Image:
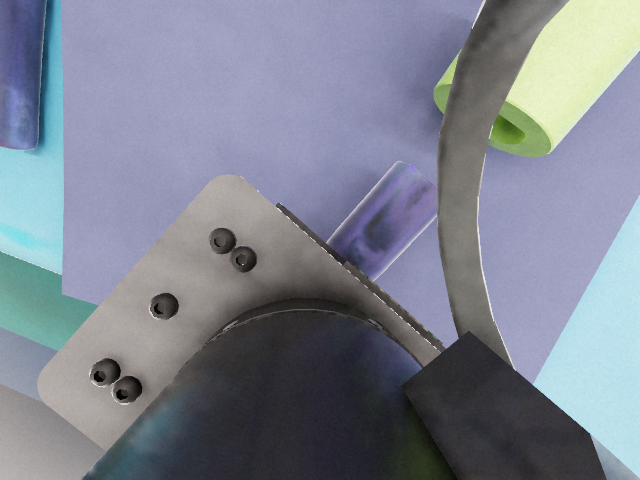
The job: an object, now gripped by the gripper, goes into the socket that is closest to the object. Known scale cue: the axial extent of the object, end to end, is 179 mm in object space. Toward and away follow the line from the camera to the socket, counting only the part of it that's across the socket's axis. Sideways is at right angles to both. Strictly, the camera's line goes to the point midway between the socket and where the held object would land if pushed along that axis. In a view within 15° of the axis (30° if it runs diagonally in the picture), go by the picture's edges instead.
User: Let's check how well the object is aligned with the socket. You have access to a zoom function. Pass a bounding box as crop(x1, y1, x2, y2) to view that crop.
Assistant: crop(280, 40, 580, 340)
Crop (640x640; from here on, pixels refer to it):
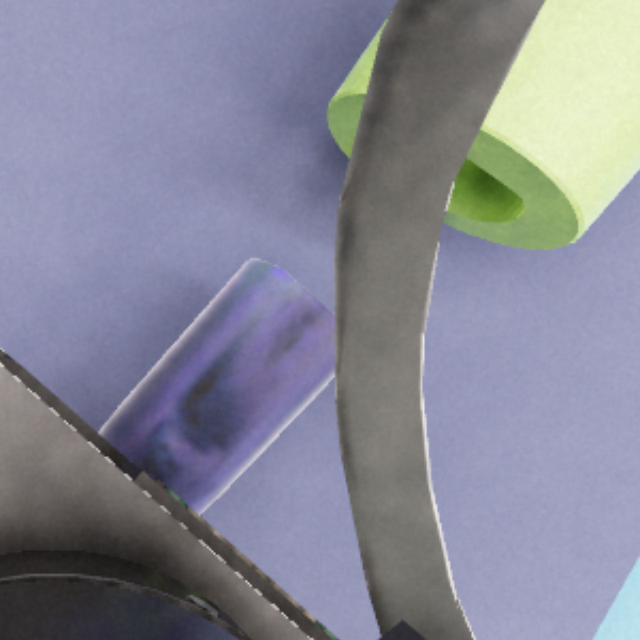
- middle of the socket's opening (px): (440, 176)
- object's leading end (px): (303, 303)
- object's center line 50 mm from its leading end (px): (160, 459)
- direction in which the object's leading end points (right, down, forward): [0.65, -0.74, -0.19]
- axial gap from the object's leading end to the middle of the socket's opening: 35 mm
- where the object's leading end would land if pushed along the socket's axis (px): (405, 166)

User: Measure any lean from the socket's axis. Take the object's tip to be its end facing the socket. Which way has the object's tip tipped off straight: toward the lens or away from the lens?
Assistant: Away from the lens, by 7°.

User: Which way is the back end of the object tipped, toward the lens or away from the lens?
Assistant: Toward the lens

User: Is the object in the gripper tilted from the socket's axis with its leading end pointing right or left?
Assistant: right

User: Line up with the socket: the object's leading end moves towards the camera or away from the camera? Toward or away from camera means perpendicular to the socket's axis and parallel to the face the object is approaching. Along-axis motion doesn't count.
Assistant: towards

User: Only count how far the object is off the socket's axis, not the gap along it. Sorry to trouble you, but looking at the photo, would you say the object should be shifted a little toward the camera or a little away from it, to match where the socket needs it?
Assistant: toward
